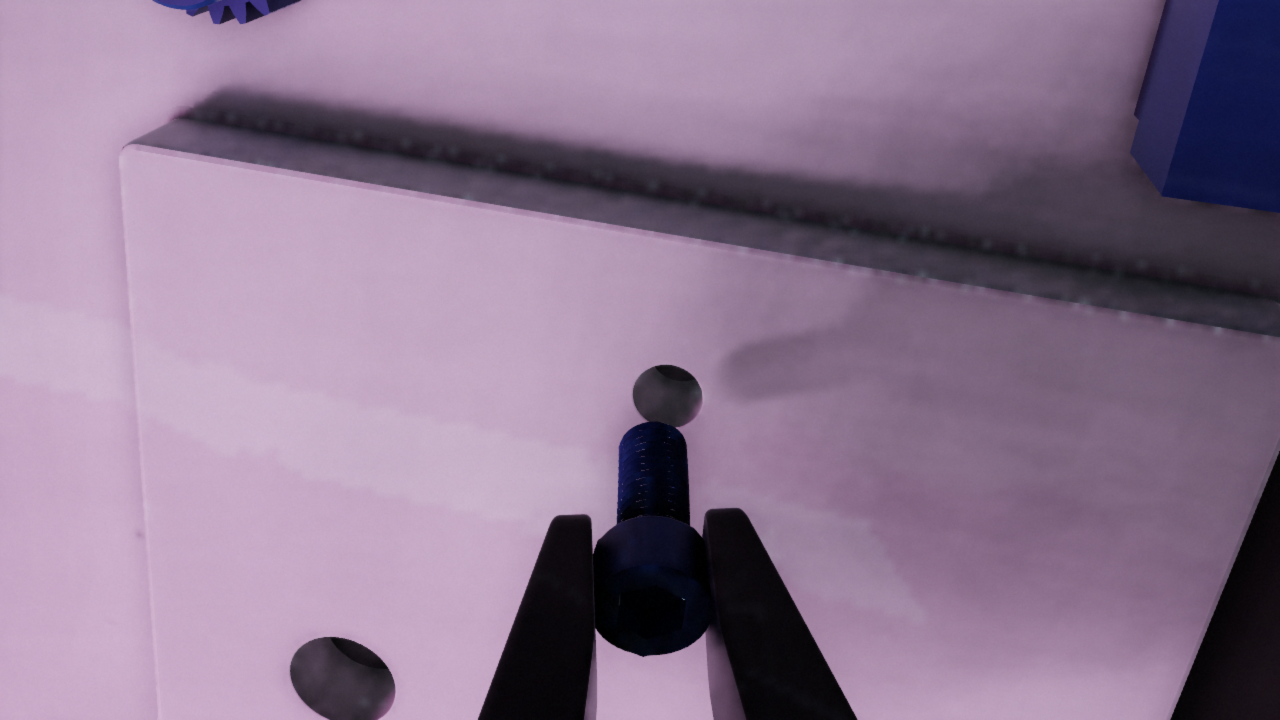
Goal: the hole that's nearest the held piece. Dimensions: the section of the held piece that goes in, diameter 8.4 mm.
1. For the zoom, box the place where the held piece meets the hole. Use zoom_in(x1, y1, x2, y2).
zoom_in(440, 260, 790, 610)
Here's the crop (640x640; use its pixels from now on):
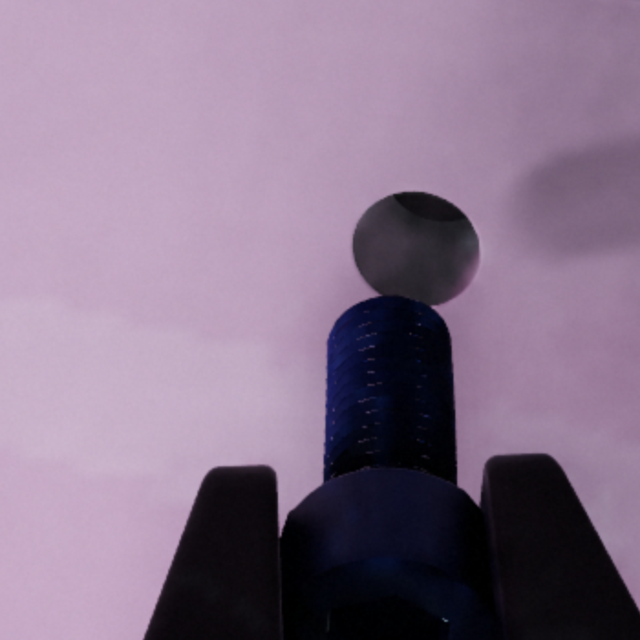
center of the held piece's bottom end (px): (389, 340)
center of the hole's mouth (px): (416, 250)
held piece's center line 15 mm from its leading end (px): (389, 486)
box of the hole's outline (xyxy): [353, 193, 478, 306]
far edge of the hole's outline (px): (400, 303)
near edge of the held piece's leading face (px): (405, 290)
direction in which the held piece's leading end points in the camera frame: [0.01, -0.53, 0.85]
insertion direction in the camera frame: [0.16, -0.42, 0.89]
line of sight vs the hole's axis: 28 degrees
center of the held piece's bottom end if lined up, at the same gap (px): (391, 332)
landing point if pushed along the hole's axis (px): (414, 257)
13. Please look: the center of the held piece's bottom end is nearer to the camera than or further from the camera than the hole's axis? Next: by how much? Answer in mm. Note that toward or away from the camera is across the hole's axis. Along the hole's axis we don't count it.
further, 0.6 mm
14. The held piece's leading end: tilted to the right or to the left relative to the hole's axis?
left
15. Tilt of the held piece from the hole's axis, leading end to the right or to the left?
left
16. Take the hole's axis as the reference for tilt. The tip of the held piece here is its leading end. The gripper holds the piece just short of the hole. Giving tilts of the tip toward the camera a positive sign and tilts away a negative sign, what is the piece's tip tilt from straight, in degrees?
+5°
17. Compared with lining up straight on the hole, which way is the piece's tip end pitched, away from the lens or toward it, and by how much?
Toward the lens, 5°
